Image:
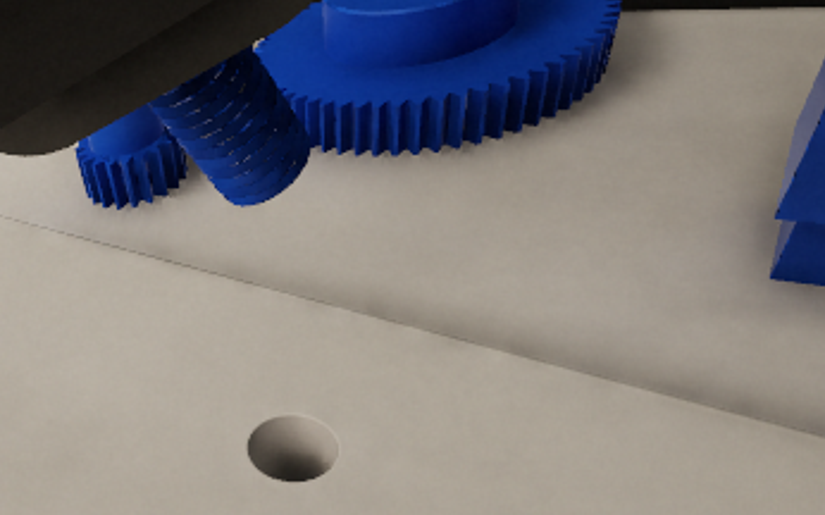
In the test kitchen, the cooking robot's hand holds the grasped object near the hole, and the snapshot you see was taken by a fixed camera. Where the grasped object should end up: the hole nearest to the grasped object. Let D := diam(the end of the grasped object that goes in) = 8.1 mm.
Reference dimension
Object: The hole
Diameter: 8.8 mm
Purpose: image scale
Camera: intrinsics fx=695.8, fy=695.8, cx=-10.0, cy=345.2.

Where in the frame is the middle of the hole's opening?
(291, 446)

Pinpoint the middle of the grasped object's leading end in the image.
(263, 165)

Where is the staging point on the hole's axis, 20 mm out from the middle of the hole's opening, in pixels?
(280, 311)

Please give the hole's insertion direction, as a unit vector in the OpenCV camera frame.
[0.32, 0.71, 0.62]

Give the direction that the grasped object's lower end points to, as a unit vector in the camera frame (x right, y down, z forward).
[0.67, 0.44, 0.59]

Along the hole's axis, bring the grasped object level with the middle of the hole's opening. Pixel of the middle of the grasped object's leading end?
(286, 416)

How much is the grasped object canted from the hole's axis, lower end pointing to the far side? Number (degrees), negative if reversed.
+15

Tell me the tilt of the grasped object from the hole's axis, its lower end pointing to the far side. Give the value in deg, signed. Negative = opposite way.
+15

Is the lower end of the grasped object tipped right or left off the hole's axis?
Right

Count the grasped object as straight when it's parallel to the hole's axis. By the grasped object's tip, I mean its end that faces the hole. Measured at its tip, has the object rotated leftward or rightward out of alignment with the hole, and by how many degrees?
Rightward, 20°

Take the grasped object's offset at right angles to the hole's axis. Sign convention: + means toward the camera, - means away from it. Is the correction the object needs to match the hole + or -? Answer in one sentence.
The correction is +.

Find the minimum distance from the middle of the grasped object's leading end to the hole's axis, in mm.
4.3 mm
